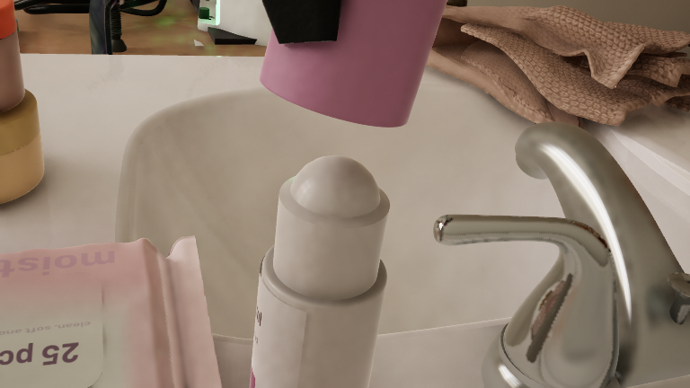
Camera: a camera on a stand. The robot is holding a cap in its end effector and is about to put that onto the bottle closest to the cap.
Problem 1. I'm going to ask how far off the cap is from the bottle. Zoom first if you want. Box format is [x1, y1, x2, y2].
[220, 10, 490, 280]
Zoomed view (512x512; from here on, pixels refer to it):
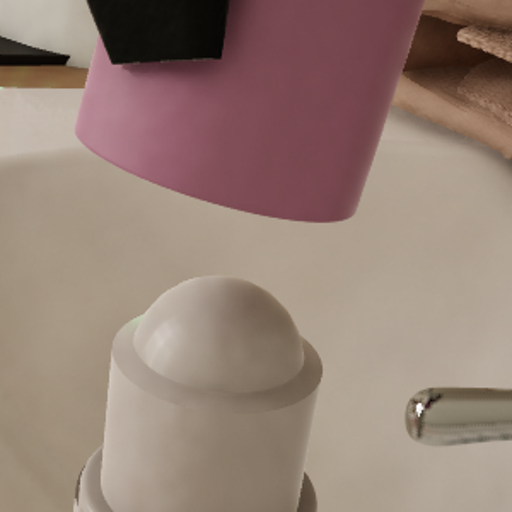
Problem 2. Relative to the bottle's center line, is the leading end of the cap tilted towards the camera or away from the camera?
Towards
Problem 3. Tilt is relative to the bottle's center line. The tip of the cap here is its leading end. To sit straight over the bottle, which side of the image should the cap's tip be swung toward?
Right
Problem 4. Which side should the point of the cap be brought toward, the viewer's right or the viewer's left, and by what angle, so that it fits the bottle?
The viewer's right, 9°
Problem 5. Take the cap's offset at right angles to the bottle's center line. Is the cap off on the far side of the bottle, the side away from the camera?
No
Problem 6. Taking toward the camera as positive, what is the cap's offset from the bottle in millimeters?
7.1 mm
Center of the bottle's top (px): [227, 286]
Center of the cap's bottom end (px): [216, 169]
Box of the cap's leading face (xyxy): [74, 120, 355, 224]
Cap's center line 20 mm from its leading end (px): [262, 12]
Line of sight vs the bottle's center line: 63°
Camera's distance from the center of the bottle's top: 17.1 cm
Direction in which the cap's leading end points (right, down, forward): [-0.28, 0.90, 0.34]
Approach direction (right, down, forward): [-0.12, 0.86, 0.49]
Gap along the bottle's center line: 19.8 mm
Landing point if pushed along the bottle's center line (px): [199, 306]
